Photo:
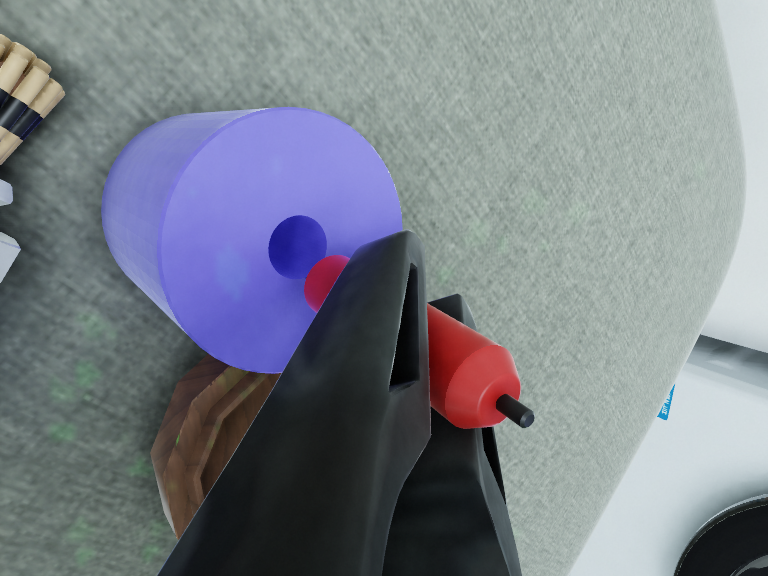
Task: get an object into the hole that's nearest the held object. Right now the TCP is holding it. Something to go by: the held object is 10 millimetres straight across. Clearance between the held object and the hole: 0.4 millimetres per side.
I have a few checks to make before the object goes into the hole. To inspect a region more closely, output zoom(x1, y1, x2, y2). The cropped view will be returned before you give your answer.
zoom(190, 80, 520, 410)
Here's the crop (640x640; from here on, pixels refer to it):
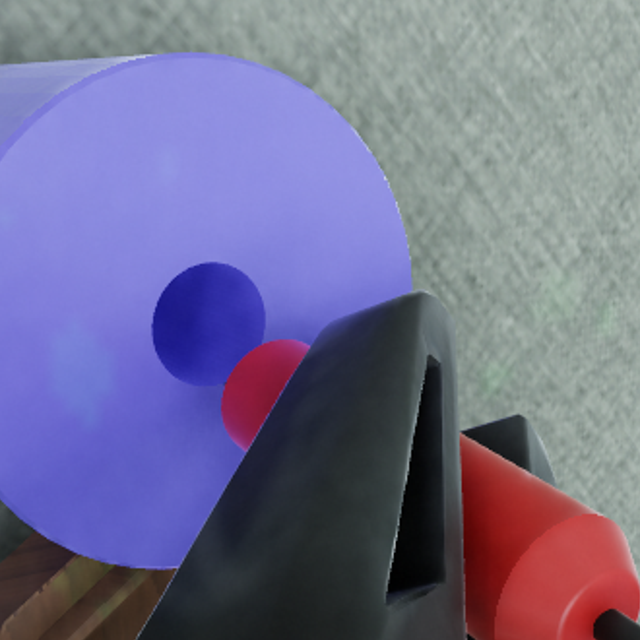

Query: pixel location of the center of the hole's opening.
[210, 325]

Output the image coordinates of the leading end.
[275, 397]

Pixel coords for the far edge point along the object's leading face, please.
[322, 415]

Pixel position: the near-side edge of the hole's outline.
[157, 302]

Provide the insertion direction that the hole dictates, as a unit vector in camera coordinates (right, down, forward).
[-0.58, -0.23, 0.78]

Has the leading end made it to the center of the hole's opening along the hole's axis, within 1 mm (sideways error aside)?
no

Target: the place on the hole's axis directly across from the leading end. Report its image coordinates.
[260, 343]

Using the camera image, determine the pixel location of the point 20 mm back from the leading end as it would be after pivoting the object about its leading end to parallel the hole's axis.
[428, 463]

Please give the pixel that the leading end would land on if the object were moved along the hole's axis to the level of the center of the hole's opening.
[225, 375]

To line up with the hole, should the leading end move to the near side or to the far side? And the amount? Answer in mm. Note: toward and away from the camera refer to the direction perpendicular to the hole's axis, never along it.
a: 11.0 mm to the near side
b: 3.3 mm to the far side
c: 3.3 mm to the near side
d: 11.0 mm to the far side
c

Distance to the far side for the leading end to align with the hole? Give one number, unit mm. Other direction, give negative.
-3.3

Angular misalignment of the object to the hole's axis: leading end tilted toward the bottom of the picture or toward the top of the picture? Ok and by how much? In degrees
6° up

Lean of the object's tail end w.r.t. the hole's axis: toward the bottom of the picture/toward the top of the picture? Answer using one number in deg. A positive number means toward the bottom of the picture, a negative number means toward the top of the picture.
6

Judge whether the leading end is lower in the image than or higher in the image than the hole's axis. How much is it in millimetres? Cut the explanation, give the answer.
3.5 mm lower

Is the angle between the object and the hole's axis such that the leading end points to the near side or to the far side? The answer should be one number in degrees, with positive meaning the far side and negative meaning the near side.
0
